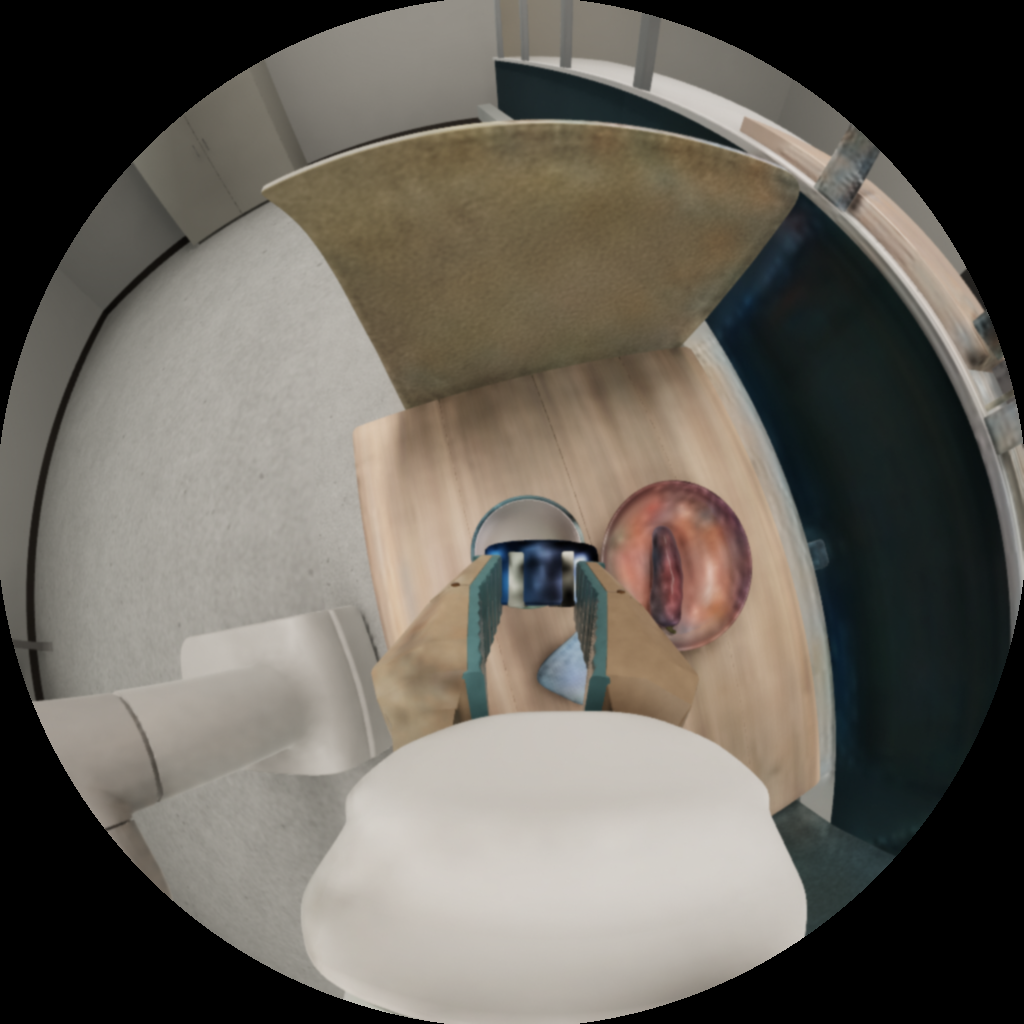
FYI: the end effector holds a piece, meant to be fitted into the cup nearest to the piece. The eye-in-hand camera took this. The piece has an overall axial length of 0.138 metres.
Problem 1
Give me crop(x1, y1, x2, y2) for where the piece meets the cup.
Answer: crop(290, 410, 650, 770)
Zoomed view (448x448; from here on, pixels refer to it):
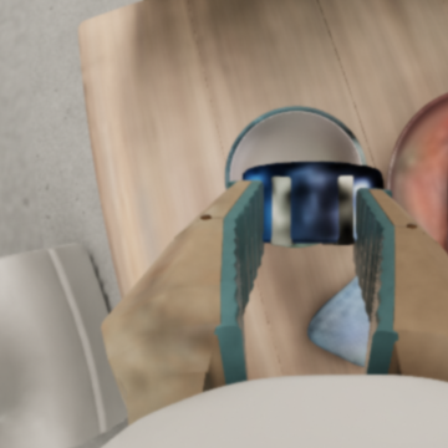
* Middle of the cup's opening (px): (296, 174)
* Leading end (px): (307, 221)
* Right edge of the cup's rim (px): (364, 173)
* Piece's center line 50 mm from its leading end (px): (309, 216)
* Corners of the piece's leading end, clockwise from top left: (268, 198), (347, 197), (347, 244), (267, 244)
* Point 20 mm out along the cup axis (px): (296, 170)
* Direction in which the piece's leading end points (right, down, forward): [0.06, 0.26, 0.96]
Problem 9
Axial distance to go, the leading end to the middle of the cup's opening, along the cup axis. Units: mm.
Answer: Hard to tell from nearly end-on: probably 1 to 34 mm. A side view would settle it.
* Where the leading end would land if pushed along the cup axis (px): (307, 221)
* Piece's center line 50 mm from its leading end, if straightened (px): (310, 217)
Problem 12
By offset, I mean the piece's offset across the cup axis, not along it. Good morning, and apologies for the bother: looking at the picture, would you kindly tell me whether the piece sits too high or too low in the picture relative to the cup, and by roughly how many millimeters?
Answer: Too low, by 34.0 mm
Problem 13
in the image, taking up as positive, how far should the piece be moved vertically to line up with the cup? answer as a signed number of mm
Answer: +34.0 mm
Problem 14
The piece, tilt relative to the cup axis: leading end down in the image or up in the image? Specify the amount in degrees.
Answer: Down, 0.8 degrees
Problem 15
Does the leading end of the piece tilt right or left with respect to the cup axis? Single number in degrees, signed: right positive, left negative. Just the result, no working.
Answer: +1.0
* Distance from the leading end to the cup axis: 34.9 mm
